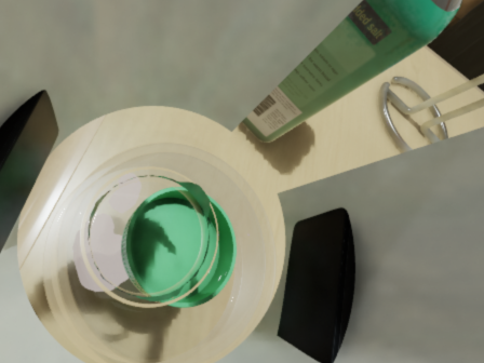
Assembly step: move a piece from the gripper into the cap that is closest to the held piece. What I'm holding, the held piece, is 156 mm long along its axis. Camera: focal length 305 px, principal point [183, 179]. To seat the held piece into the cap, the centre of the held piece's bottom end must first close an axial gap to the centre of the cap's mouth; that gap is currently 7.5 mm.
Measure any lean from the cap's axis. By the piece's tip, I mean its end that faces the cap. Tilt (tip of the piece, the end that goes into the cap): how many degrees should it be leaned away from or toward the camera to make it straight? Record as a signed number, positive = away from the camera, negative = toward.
-13°
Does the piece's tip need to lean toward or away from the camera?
It needs to lean toward the camera.
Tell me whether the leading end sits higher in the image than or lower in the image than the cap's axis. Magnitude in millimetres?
higher, 9.6 mm
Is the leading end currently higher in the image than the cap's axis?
yes
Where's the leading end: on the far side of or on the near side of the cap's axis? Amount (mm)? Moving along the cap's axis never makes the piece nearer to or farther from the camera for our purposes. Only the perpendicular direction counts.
near side, 19.5 mm
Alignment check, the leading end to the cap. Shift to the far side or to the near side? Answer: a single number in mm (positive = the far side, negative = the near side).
19.5
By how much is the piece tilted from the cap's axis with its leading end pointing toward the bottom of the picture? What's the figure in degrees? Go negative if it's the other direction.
-2
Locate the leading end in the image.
[148, 235]
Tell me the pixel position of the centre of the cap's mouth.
[185, 243]
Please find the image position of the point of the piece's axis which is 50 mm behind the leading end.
[162, 230]
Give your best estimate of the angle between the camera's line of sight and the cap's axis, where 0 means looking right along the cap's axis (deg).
24°
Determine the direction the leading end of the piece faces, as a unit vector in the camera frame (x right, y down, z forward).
[-0.20, 0.20, 0.96]
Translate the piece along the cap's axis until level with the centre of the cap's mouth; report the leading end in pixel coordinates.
[143, 237]
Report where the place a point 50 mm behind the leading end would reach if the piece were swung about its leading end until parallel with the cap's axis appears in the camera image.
[193, 213]
